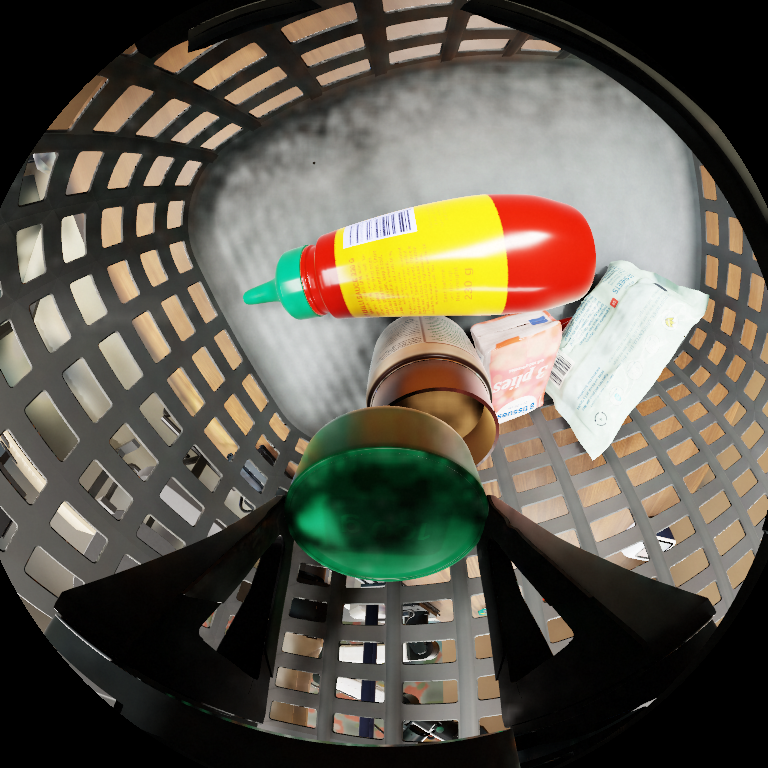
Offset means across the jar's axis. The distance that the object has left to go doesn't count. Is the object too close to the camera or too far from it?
Too close

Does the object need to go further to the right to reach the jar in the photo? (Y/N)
Y

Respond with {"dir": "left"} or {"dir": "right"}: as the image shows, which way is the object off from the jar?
{"dir": "left"}

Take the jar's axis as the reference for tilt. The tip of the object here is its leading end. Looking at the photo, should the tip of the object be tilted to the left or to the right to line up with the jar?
To the right.

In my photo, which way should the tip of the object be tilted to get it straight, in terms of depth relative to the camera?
Toward the camera
